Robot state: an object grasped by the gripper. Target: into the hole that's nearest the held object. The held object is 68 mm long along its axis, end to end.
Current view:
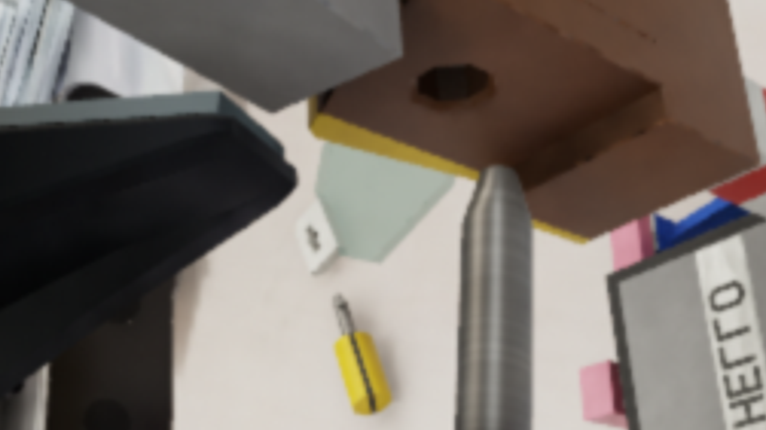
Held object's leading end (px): (498, 173)
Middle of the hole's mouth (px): (452, 88)
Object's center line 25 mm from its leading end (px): (494, 412)
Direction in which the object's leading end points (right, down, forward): [0.02, -0.90, 0.44]
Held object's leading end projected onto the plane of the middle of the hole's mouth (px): (487, 76)
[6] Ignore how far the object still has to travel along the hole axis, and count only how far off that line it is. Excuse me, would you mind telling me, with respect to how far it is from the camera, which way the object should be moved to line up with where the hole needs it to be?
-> Farther from the camera
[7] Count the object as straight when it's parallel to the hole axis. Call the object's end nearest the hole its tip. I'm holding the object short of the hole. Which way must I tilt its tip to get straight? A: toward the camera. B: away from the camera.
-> A
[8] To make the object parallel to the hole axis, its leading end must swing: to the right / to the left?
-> Left
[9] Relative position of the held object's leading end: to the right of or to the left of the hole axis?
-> Right
